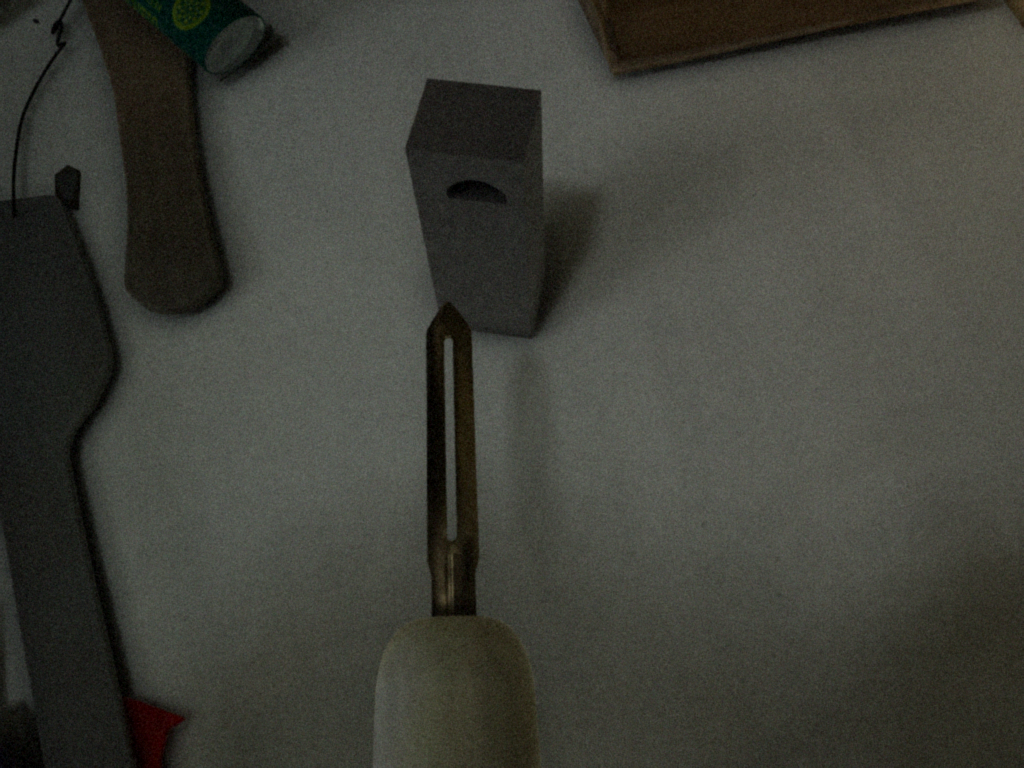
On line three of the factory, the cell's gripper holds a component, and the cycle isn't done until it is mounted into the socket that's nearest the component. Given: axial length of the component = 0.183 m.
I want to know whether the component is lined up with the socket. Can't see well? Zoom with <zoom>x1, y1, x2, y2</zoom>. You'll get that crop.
<zoom>250, 160, 550, 460</zoom>
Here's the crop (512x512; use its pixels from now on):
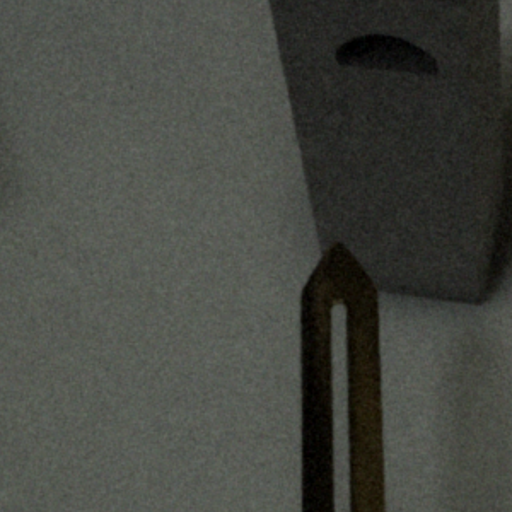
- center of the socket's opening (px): (385, 52)
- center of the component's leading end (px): (337, 242)
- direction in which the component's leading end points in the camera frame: [-0.05, -0.89, 0.46]
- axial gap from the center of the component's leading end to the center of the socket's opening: 31.3 mm
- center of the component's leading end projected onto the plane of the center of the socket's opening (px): (387, 54)
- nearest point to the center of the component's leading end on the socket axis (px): (335, 241)
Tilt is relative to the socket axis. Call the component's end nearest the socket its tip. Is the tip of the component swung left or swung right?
It's swung left.
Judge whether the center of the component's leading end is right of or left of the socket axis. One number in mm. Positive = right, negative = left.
0.2
